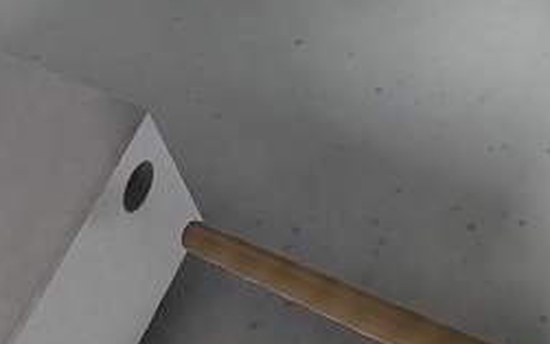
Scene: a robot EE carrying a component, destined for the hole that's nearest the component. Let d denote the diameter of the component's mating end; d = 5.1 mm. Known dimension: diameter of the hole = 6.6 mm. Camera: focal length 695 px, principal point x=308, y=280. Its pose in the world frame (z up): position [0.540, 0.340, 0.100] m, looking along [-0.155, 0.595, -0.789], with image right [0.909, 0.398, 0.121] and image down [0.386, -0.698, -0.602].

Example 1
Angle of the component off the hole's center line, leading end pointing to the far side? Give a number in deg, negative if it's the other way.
0
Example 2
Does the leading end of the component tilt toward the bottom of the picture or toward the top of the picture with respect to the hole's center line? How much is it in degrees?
1° up
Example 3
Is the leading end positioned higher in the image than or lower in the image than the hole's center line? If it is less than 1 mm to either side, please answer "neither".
Lower
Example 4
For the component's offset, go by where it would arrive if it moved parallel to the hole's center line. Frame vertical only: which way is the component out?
Toward the bottom
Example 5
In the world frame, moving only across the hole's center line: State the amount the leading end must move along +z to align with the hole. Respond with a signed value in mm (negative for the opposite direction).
5.5
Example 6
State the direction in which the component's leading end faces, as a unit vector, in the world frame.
[-1.00, 0.02, 0.00]
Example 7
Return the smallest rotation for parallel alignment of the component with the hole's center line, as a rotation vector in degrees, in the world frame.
[0, 0, 1]
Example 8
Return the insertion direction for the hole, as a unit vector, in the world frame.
[-1.00, 0.00, 0.00]
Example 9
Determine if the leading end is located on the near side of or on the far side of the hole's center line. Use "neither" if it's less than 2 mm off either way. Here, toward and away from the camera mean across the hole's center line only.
Far side
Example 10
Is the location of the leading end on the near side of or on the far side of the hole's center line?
Far side
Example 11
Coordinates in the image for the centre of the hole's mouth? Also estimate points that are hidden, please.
x=138, y=187
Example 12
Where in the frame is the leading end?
x=186, y=232
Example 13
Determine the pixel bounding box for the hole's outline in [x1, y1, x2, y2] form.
[124, 162, 152, 211]
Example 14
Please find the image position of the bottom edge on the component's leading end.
x=179, y=247
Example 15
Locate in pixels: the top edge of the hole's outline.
x=148, y=162
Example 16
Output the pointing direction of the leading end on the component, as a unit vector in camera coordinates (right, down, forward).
[-0.90, -0.40, 0.16]
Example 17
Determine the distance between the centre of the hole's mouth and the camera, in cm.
9.1 cm
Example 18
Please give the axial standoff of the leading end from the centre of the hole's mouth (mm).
6.4
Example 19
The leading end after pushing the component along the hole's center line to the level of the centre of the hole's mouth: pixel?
x=143, y=214
